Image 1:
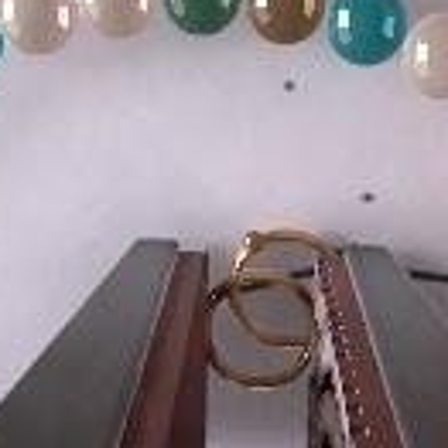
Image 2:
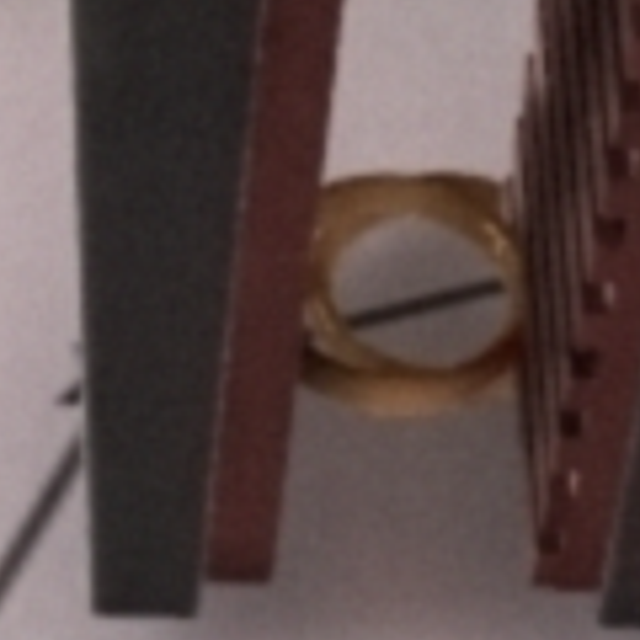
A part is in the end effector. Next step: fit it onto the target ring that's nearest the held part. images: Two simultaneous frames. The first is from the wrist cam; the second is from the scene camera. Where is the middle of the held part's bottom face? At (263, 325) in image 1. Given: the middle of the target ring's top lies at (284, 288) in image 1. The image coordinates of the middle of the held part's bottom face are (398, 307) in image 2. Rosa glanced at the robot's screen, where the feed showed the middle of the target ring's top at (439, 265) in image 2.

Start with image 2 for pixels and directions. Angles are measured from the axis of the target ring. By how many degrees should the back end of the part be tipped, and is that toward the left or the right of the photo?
4°, toward the left.
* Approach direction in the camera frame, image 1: [0.05, -0.39, 0.92]
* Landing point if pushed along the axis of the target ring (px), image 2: (397, 330)
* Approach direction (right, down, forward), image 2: [0.01, 0.66, 0.75]
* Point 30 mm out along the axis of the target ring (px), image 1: (267, 371)

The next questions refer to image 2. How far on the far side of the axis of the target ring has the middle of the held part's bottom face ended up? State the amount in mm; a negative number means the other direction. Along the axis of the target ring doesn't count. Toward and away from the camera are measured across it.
-3.8

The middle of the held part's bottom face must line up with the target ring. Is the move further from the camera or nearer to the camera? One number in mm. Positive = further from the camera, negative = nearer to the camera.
3.8
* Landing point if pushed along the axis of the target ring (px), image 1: (264, 321)
